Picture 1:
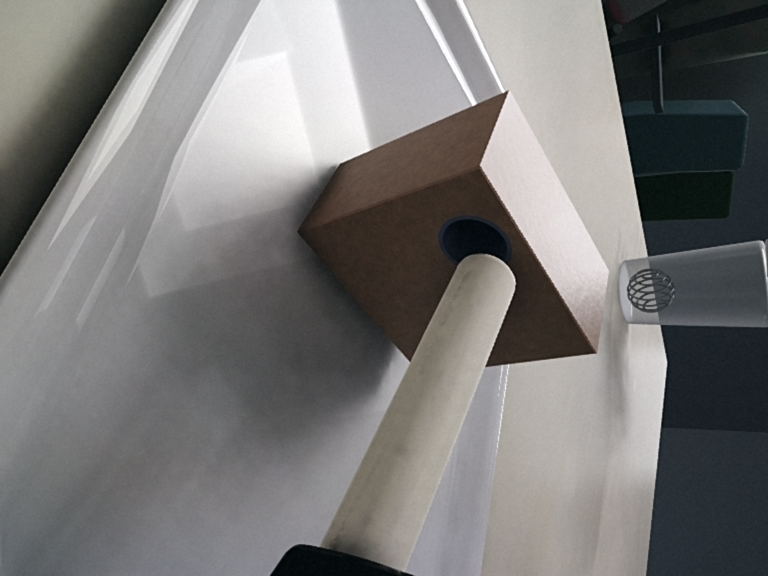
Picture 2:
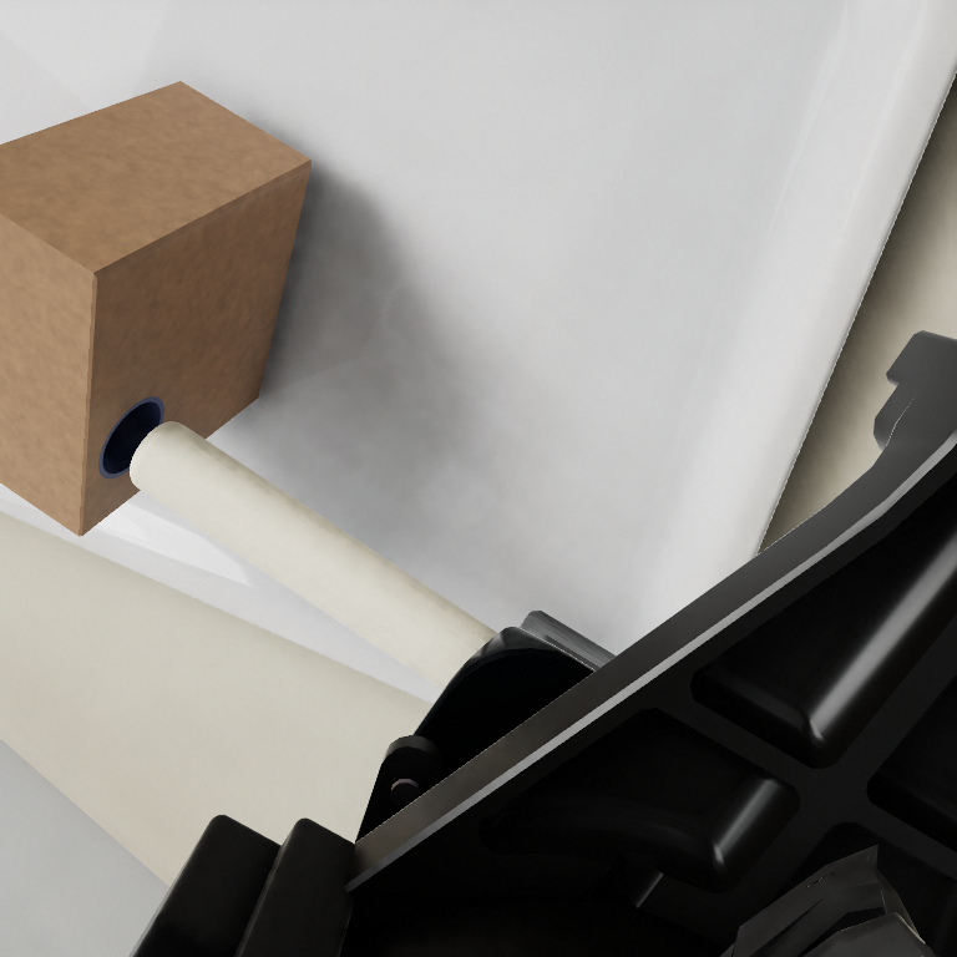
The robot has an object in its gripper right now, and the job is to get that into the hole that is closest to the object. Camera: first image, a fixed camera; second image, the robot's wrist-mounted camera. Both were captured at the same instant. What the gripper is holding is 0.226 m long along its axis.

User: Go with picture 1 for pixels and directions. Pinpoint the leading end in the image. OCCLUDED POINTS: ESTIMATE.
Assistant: [488, 272]
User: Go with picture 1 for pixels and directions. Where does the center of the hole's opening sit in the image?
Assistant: [474, 245]
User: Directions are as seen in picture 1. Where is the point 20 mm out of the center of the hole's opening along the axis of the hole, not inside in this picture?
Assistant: [452, 307]
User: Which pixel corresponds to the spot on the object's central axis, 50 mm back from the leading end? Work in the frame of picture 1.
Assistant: [408, 454]
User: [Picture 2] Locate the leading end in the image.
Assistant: [148, 448]
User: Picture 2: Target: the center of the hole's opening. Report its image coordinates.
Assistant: [132, 438]
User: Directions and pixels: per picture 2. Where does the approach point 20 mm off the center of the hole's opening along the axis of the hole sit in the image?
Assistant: [217, 494]
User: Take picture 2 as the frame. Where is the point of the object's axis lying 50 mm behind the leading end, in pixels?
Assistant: [375, 598]
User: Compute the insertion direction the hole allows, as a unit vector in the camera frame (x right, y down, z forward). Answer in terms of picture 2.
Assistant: [-0.84, -0.53, 0.11]
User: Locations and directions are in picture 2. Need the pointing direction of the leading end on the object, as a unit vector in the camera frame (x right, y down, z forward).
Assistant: [-0.84, -0.55, 0.04]
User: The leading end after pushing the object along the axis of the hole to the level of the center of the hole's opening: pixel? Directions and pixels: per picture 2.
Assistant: [122, 430]
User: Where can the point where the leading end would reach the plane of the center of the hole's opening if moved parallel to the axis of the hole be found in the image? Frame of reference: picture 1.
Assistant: [494, 255]
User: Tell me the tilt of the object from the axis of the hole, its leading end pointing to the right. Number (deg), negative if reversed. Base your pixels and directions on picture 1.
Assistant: 4
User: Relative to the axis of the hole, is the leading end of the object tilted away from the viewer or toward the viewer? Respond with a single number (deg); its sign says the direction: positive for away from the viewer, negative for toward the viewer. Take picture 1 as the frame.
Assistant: 1
